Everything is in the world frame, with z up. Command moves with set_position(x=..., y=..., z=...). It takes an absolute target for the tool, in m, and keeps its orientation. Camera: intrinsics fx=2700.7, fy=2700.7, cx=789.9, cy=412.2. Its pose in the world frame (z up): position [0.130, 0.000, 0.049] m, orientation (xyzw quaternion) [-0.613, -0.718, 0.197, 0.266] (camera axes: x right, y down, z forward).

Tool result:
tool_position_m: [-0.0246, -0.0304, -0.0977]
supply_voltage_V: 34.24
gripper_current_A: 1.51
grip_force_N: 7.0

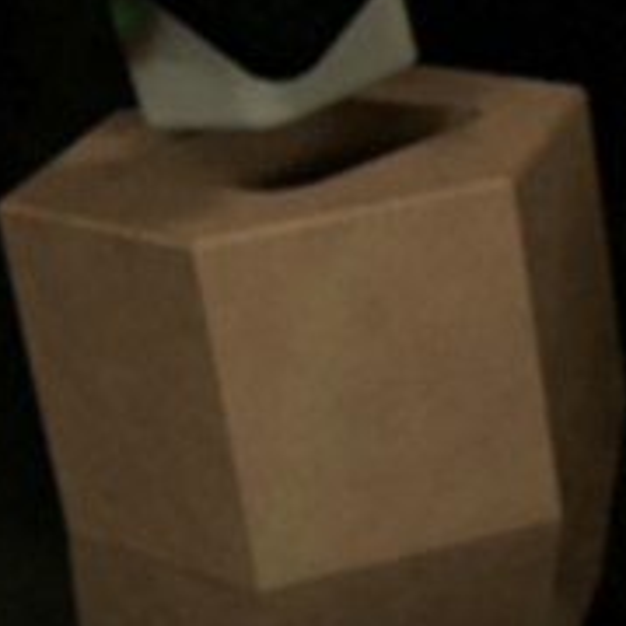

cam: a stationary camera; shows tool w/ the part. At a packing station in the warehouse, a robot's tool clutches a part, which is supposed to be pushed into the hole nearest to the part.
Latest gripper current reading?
1.51 A
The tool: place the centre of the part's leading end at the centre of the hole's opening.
set_position(x=-0.0217, y=-0.0286, z=-0.0993)
